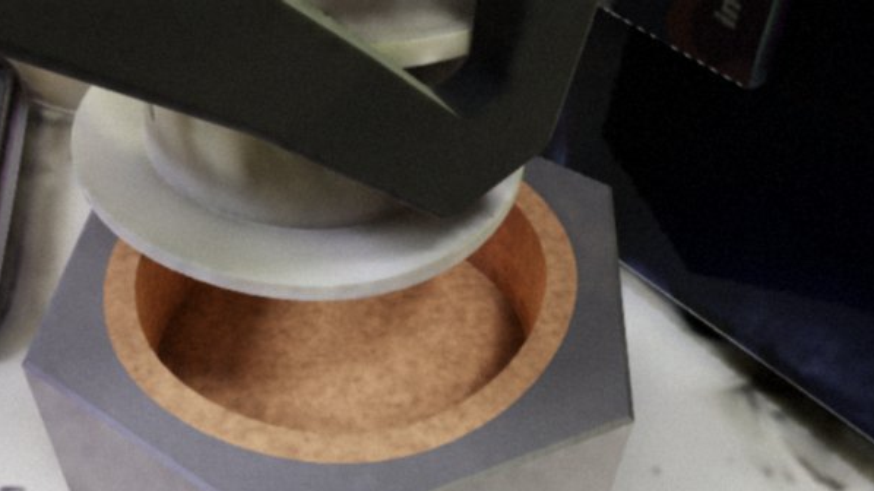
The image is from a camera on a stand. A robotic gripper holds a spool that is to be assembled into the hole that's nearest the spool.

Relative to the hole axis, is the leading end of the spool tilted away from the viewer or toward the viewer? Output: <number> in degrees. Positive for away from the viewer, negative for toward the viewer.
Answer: -1
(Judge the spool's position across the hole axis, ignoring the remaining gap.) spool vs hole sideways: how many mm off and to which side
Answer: 4.8 mm, left
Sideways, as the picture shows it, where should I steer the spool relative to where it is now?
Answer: Further right
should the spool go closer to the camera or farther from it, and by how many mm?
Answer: closer to the camera, 2.6 mm
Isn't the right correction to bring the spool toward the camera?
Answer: Yes
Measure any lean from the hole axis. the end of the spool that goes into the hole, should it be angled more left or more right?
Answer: right
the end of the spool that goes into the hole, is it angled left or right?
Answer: left
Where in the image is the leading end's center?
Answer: (303, 144)
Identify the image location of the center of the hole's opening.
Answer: (341, 265)
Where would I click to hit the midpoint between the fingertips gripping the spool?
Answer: (345, 38)
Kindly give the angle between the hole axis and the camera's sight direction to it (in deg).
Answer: 46 deg
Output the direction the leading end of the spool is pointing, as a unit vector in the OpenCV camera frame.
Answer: [-0.08, 0.69, 0.72]
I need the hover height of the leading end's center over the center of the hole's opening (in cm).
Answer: 1.97 cm
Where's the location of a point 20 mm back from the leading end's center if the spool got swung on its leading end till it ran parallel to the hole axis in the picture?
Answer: (297, 4)
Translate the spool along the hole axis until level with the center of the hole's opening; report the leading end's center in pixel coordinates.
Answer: (308, 254)
